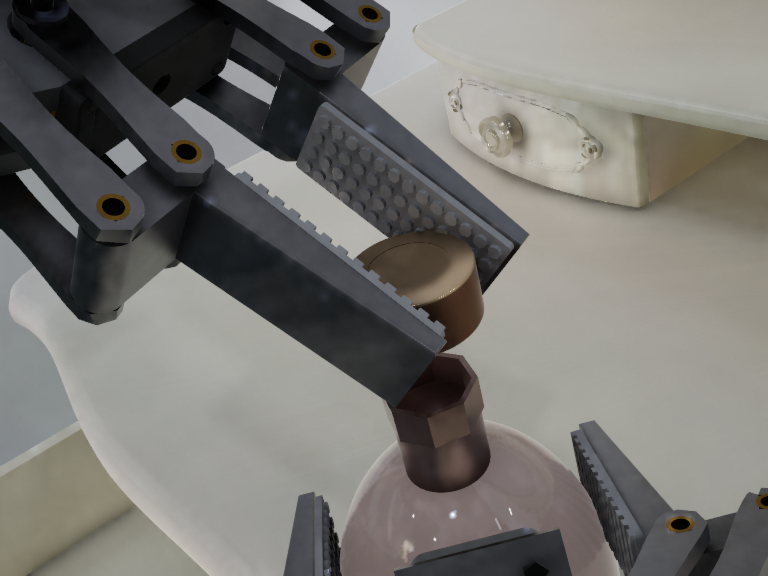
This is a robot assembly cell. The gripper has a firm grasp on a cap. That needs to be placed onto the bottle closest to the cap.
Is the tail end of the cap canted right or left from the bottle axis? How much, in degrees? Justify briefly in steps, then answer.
Leading end at (420, 318)
10 mm back along its center line: (411, 282)
If it were straight, that would be at (411, 283)
The difference has a component of 0.3 px right
At about 4.55 px/mm, that's 0.3 / 4.55 = 0.1 mm
Its tail end leans asin(0.1 / 10) = 1° that way, so its leading end points left
=> 1 deg right
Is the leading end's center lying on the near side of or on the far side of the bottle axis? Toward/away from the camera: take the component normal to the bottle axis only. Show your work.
Leading end at (420, 318), bottle at (428, 383)
Gap along the axis ≈ 20.1 mm
Pushed straight on, it lands at (437, 383)
Its miss has a component of 2.9 px to the near side
Scale that way ≈ 2.77 px/mm
Offset = 2.9 / 2.77 = 1.0 mm
=> near side
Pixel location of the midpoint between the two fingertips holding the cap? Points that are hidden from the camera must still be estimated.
(452, 310)
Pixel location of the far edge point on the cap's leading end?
(411, 283)
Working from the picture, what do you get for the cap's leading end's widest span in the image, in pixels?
129
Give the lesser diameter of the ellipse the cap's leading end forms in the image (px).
77
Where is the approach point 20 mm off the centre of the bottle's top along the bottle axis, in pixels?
(411, 318)
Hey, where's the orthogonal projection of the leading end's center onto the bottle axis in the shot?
(411, 318)
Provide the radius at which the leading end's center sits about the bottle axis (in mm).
2.3
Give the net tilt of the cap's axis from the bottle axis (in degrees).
1
